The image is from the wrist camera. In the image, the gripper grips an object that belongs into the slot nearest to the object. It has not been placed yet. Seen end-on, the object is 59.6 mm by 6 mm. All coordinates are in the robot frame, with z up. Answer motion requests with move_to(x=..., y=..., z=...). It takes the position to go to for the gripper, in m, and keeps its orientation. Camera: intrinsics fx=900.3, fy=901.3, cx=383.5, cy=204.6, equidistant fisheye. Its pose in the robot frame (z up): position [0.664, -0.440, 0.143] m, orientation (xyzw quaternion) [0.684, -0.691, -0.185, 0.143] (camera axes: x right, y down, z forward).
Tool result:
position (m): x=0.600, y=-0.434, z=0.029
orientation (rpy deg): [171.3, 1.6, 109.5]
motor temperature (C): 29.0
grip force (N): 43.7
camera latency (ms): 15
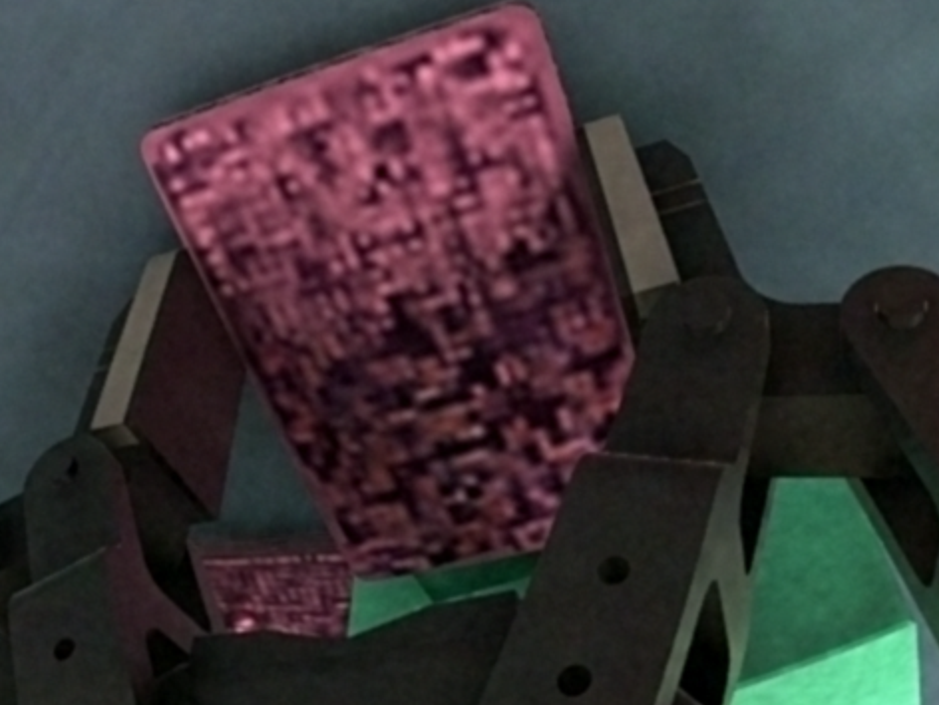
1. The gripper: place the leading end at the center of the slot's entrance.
move_to(x=0.597, y=-0.444, z=0.027)
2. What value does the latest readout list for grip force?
43.7 N
